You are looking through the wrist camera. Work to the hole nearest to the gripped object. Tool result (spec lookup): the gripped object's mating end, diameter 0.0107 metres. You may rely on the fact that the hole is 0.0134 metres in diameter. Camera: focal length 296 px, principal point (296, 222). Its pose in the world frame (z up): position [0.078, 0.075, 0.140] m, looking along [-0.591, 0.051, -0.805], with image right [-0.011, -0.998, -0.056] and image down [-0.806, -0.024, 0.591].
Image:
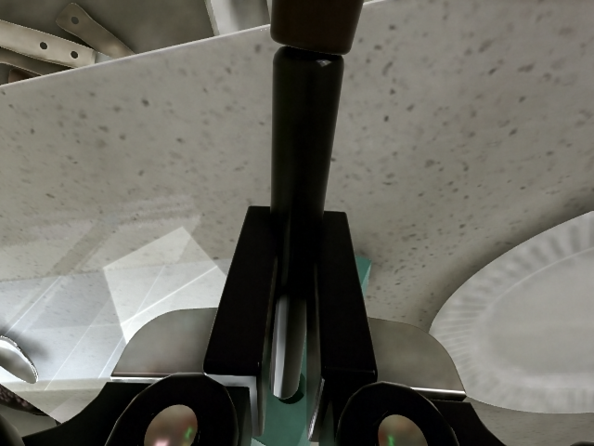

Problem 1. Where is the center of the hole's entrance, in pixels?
(289, 385)

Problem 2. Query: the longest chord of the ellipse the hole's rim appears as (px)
36

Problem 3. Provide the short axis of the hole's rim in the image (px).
34

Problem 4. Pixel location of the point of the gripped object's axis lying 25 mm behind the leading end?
(286, 345)

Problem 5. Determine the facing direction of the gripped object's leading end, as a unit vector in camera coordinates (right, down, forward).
[-0.06, 0.80, 0.60]

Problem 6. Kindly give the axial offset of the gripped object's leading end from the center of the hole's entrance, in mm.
14

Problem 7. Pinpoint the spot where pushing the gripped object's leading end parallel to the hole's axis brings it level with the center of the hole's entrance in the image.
(284, 402)

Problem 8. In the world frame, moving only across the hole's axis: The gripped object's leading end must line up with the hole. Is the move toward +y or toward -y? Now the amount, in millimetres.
1 mm -y

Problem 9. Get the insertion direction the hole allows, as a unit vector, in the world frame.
[-1.00, 0.00, 0.00]

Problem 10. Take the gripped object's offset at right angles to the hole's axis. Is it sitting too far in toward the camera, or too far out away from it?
Too far in toward the camera

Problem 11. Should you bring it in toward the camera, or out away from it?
Out away from it

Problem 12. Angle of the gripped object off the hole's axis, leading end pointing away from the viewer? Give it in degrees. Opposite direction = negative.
1

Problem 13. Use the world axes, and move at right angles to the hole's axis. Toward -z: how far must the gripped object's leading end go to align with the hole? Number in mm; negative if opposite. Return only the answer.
6

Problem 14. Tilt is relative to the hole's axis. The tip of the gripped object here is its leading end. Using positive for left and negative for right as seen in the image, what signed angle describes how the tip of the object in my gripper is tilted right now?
4°

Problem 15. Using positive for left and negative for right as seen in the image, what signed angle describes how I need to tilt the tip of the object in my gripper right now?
-4°

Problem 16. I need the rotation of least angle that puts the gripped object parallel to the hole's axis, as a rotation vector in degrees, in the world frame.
[0, 1, 4]

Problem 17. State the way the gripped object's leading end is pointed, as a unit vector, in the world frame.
[-1.00, 0.07, -0.01]
